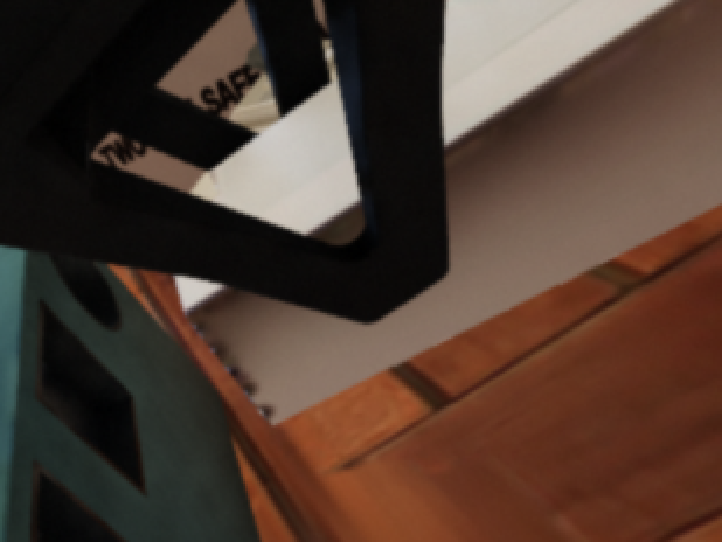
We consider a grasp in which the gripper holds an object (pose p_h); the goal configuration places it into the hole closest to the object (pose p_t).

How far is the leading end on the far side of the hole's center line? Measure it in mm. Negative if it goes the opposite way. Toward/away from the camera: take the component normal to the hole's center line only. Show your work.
Leading end at (213, 329), hole at (91, 395)
Gap along the axis ≈ 30.3 mm
Pushed straight in, it lands at (96, 399)
Its miss has a component of 2.1 px further from the camera
Scale that way ≈ 1.59 px/mm
Offset = 2.1 / 1.59 = 1.3 mm
So: 1.3

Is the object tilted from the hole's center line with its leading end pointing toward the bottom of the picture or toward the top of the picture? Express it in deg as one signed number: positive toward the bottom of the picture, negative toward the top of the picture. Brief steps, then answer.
Leading end at (213, 329)
50 mm back along its center line: (471, 178)
If it were straight, that would be at (470, 177)
The difference has a component of 1.2 px toward the bottom of the picture
At about 5.79 px/mm, that's 1.2 / 5.79 = 0.2 mm
Its back end leans asin(0.2 / 50) = 0° that way
So: 0

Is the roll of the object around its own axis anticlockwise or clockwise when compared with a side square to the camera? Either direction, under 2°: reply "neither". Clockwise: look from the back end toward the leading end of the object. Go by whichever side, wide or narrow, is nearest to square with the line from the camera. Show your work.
Across its leading end, its midline runs from (167, 274) to (253, 379)
Square to the camera, that would run from (170, 261) to (256, 399)
So it's rolled about 35° anticlockwise
So: Anticlockwise

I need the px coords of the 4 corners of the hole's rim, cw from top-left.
(43, 305), (129, 393), (142, 491), (41, 398)

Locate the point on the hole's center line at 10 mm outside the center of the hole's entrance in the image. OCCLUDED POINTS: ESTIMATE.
(127, 373)

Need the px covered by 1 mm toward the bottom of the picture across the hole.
4.4
